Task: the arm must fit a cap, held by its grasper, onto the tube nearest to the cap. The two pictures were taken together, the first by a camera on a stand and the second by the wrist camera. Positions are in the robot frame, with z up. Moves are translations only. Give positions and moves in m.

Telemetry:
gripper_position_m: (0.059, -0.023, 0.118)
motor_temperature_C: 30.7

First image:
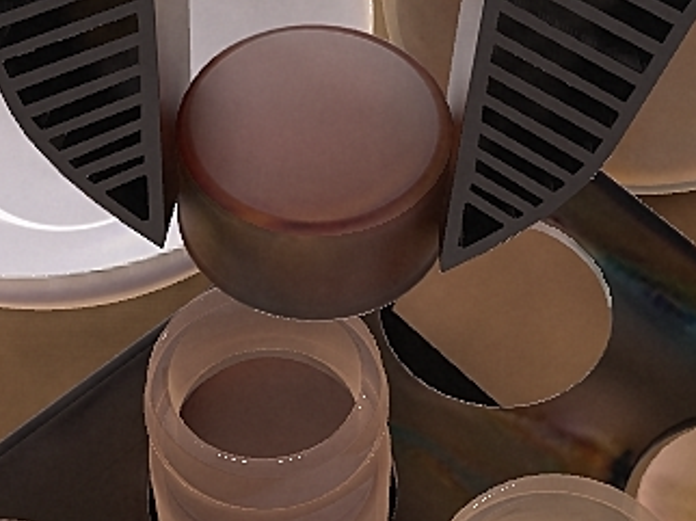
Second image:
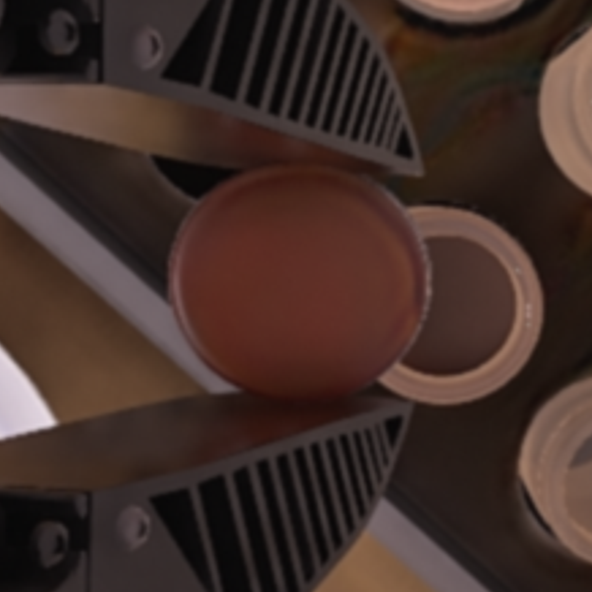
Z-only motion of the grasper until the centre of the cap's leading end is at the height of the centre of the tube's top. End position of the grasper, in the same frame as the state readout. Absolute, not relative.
(0.059, -0.023, 0.112)
